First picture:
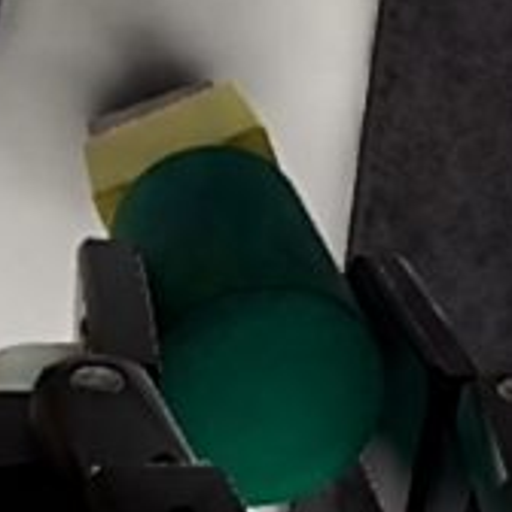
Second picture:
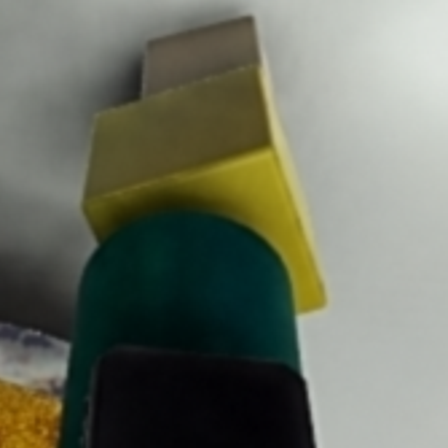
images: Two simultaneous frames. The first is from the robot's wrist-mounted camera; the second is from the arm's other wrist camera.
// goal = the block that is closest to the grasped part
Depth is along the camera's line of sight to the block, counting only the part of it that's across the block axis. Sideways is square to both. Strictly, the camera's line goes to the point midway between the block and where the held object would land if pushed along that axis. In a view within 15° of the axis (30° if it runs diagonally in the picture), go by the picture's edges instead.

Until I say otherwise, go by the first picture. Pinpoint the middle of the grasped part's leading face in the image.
(208, 236)
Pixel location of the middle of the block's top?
(209, 239)
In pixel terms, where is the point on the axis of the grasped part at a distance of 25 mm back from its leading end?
(230, 303)
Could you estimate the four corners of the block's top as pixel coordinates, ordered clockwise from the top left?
(90, 194), (265, 123), (321, 281), (155, 349)
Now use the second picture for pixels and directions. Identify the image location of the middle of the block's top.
(208, 260)
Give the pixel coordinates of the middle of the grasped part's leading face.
(185, 296)
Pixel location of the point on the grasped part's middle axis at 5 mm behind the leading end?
(186, 320)
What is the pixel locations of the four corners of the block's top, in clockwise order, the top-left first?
(77, 204), (278, 147), (329, 310), (147, 358)
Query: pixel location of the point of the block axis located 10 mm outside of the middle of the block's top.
(209, 301)
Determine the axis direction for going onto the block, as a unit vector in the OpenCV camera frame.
[-0.07, -0.53, 0.84]
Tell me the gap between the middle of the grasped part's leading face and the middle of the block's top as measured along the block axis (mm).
7.0
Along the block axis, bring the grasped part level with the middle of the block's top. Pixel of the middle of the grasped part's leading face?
(186, 268)
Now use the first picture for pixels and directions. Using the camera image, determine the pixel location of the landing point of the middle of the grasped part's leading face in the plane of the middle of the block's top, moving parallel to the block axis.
(200, 221)
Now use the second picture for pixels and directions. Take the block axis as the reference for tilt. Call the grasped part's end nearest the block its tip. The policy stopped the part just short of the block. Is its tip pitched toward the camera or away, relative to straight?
Its tip is pitched toward the camera.
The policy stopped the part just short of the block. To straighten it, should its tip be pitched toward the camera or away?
Its tip should be pitched away from the camera.
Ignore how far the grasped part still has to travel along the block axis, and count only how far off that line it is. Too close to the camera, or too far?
Too far.
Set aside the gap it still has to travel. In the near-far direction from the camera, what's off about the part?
It's too far from the camera.
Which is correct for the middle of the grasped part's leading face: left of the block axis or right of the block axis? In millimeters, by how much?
3.3 mm left
